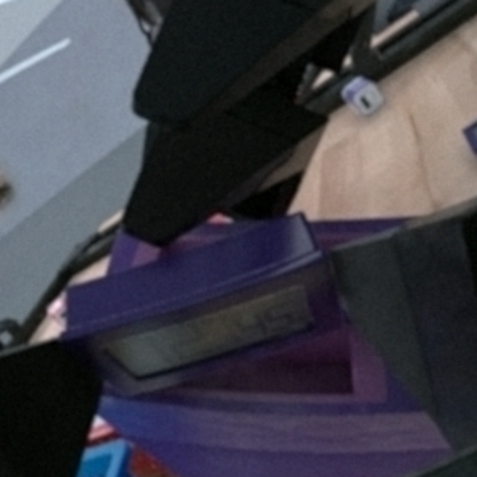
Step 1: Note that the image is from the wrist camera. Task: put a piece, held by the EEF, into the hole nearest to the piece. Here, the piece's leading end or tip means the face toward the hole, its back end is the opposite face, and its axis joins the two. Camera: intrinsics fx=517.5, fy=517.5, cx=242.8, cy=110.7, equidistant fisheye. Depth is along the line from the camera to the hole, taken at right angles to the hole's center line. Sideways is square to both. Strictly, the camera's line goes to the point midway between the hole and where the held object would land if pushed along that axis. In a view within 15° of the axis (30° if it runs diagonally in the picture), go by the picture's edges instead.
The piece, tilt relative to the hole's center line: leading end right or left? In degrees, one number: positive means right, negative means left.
4
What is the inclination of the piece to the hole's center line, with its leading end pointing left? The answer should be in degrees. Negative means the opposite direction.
-4
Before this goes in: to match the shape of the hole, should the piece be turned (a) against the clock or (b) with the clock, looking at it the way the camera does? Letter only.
b
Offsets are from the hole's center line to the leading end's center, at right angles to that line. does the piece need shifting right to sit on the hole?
yes
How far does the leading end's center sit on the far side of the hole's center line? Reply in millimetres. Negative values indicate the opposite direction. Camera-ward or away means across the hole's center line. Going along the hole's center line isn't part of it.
3.0
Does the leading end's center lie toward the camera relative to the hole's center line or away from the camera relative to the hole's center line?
away
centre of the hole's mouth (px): (237, 360)
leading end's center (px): (225, 342)
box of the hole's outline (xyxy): [121, 324, 356, 394]
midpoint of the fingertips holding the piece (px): (208, 303)
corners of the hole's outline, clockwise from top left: (136, 324), (356, 331), (356, 394), (121, 380)
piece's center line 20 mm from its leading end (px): (201, 305)
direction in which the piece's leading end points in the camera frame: [0.24, 0.75, 0.62]
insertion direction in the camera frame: [0.17, 0.77, 0.61]
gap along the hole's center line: 6.2 mm
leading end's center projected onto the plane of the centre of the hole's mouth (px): (230, 352)
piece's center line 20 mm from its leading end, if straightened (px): (208, 303)
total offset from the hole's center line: 3.1 mm
